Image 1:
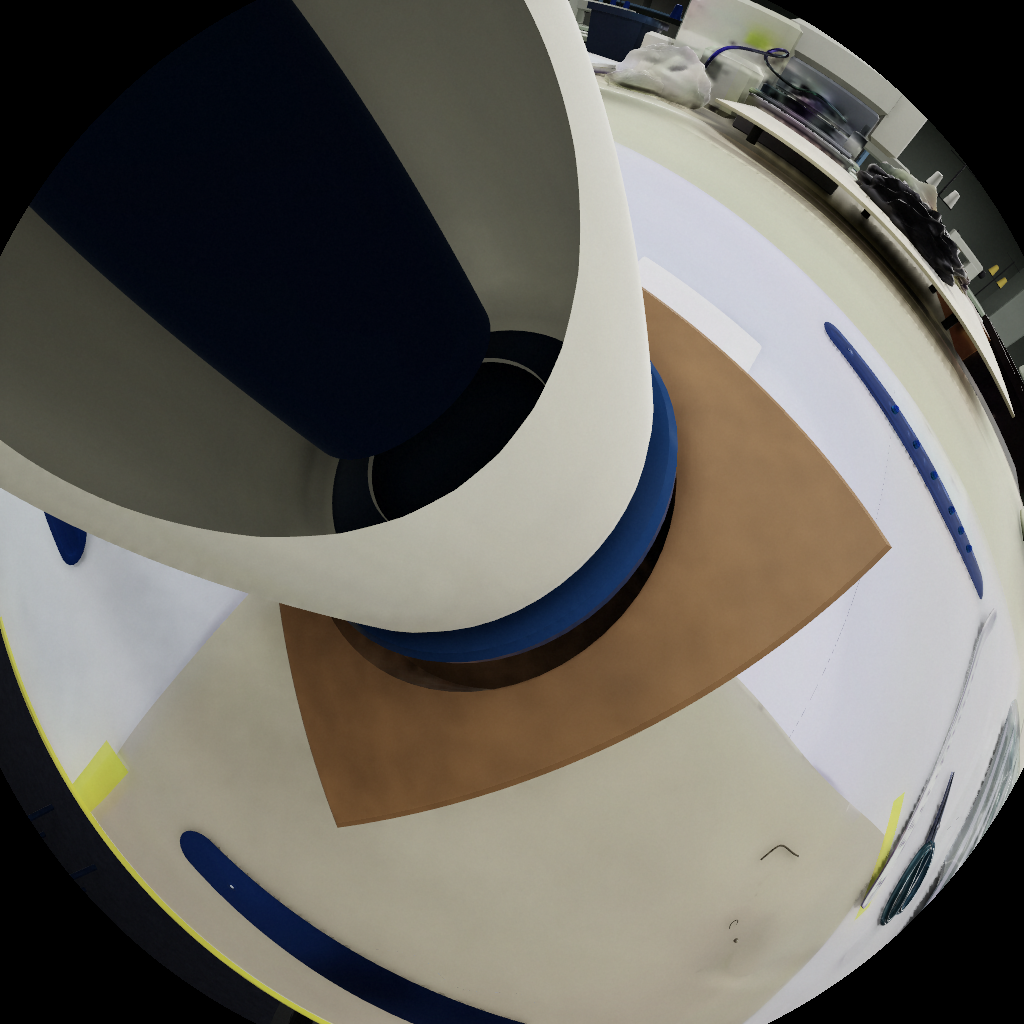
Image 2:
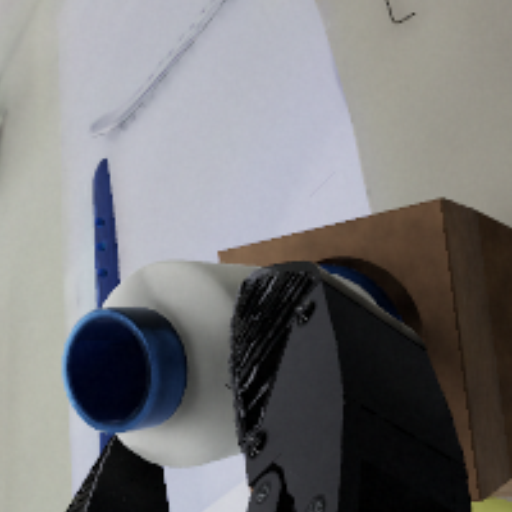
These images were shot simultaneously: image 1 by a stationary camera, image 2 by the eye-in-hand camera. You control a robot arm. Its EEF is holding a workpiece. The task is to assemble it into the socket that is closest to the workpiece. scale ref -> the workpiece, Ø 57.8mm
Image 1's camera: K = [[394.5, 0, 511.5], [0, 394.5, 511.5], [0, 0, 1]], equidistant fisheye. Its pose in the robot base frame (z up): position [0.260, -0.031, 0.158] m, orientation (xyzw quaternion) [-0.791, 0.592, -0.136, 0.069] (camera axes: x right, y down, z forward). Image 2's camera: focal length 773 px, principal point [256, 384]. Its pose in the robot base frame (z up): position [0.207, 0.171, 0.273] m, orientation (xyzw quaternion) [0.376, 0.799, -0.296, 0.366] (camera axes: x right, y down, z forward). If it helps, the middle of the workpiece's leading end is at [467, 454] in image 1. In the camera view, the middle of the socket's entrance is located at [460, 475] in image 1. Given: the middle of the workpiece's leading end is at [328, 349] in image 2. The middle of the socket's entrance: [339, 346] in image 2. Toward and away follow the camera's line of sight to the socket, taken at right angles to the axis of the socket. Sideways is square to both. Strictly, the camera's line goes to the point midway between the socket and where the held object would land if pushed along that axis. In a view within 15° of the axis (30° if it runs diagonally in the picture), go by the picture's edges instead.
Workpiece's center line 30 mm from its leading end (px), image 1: [335, 300]
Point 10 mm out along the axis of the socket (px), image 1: [427, 441]
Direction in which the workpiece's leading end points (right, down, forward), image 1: [0.33, 0.38, 0.86]
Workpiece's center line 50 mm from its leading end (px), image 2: [251, 358]
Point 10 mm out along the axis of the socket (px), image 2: [326, 347]
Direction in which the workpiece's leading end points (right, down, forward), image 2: [0.53, -0.09, 0.84]
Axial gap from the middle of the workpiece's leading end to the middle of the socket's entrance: 2.7 mm
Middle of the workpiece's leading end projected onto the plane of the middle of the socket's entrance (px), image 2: [332, 349]
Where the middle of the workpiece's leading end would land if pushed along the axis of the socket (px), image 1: [475, 463]
